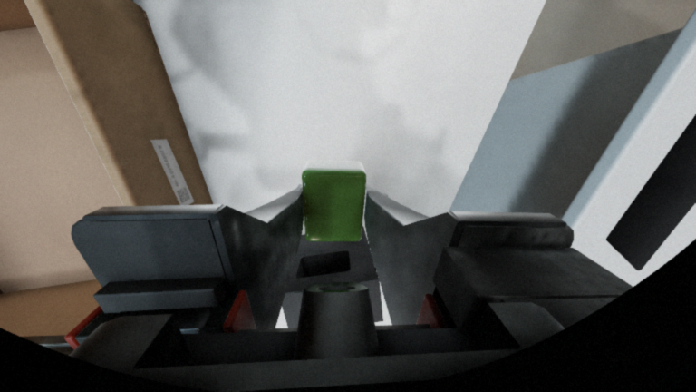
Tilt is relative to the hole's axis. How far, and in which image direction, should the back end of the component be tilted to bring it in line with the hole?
8° to the left
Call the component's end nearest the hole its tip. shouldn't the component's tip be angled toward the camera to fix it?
yes
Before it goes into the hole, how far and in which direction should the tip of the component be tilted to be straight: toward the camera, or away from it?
10° toward the camera
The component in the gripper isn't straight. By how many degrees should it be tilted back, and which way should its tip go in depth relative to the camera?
10°, tip toward the camera
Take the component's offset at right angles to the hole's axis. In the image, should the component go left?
Yes
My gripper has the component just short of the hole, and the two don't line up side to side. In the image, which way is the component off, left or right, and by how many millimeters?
Right, 10 mm
